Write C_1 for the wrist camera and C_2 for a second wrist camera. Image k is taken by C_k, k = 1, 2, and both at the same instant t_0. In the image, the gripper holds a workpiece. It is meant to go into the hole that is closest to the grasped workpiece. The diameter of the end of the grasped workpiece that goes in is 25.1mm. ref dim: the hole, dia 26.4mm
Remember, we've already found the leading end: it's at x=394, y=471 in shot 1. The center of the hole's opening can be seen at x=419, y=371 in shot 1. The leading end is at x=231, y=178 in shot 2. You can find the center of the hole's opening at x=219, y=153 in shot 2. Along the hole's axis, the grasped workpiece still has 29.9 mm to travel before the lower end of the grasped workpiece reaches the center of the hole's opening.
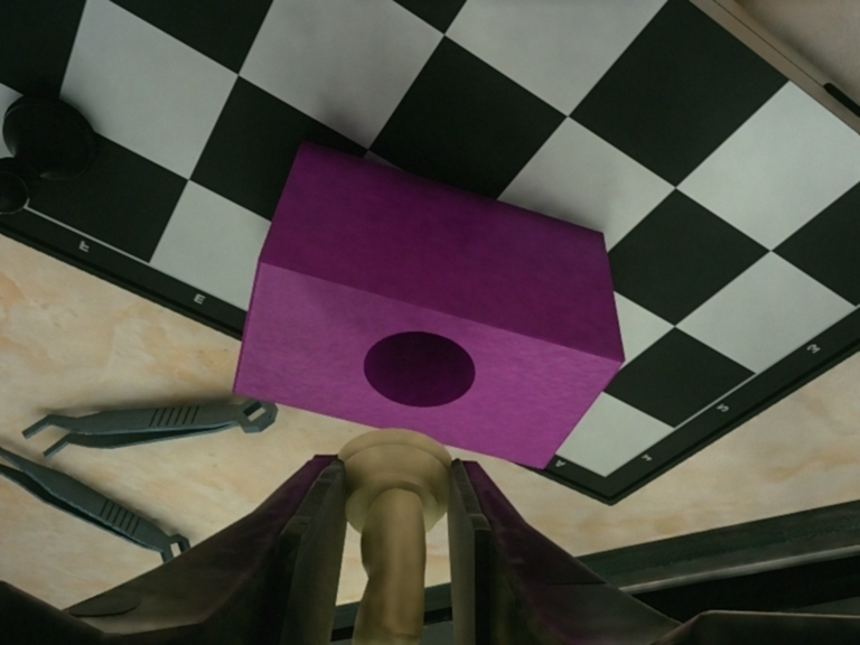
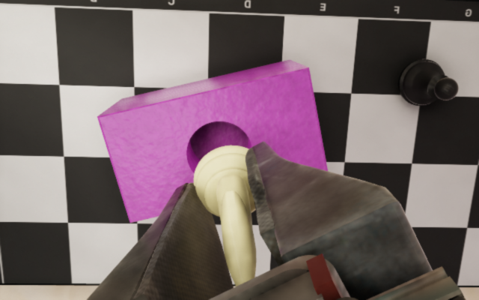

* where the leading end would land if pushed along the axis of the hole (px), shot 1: x=407, y=363
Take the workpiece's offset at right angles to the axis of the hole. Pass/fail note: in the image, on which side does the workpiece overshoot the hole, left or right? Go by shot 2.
Right
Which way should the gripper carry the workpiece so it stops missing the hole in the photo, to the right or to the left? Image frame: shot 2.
It should carry it to the left.
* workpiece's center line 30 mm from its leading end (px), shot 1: x=387, y=601
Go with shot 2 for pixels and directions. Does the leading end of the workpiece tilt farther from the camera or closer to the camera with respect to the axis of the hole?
closer
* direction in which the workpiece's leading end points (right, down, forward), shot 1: [0.00, -0.57, 0.82]
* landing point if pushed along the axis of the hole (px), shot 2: x=228, y=155
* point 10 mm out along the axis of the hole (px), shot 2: x=219, y=160
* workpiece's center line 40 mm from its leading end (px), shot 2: x=239, y=251
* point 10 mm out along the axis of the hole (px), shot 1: x=415, y=404
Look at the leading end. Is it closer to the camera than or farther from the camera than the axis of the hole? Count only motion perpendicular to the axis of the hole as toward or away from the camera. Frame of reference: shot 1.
closer
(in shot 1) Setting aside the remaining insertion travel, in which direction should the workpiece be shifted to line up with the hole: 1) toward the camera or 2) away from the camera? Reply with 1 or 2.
2
